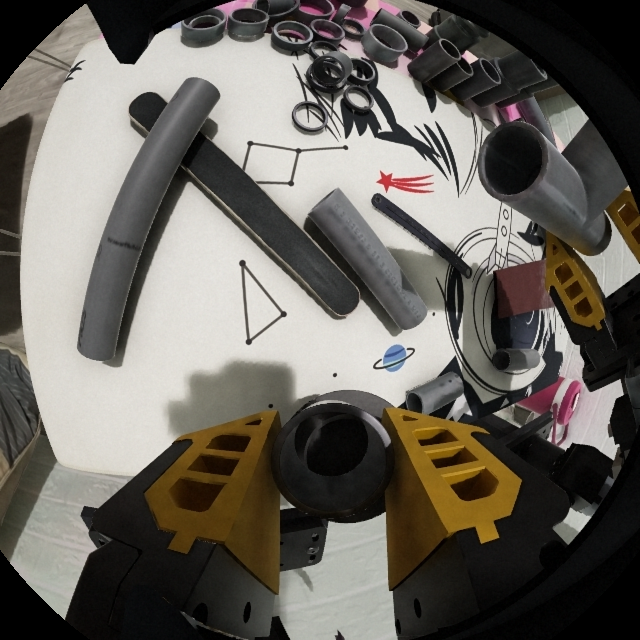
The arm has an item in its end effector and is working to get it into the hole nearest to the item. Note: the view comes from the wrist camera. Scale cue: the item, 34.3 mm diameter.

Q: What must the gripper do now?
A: Tilt the item's tail end 13° up in the image, pivoting on its leading end. Move the item 8 mm right and 6 mm down in the image. Then guide it straight in.

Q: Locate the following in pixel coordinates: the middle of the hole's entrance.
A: (348, 456)

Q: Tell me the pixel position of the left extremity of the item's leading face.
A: (288, 441)

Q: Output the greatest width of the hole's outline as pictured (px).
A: 89 px

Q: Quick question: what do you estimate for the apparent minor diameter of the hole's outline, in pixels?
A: 85 px

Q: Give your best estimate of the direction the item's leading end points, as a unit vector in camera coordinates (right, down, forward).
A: [0.02, 0.27, 0.96]

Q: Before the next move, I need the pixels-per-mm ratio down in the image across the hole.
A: 2.3

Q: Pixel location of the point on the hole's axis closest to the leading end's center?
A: (350, 456)

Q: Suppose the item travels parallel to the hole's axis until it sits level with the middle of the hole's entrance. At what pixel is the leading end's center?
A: (331, 443)

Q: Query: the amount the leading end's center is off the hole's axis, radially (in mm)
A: 10 mm
